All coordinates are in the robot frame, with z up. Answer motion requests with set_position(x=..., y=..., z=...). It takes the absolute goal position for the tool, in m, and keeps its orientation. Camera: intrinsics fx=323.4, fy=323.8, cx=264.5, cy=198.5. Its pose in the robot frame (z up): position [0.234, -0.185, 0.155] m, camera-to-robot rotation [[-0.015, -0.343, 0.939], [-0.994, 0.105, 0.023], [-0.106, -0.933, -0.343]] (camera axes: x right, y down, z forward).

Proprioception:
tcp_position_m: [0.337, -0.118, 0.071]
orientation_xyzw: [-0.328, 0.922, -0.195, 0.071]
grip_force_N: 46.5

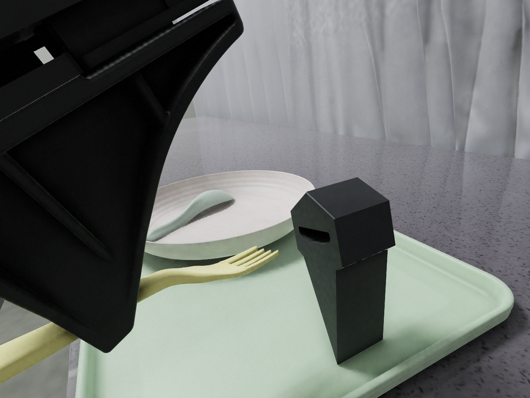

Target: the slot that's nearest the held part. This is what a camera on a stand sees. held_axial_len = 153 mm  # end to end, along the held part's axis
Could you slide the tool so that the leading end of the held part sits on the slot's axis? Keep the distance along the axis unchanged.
set_position(x=0.326, y=-0.124, z=0.078)
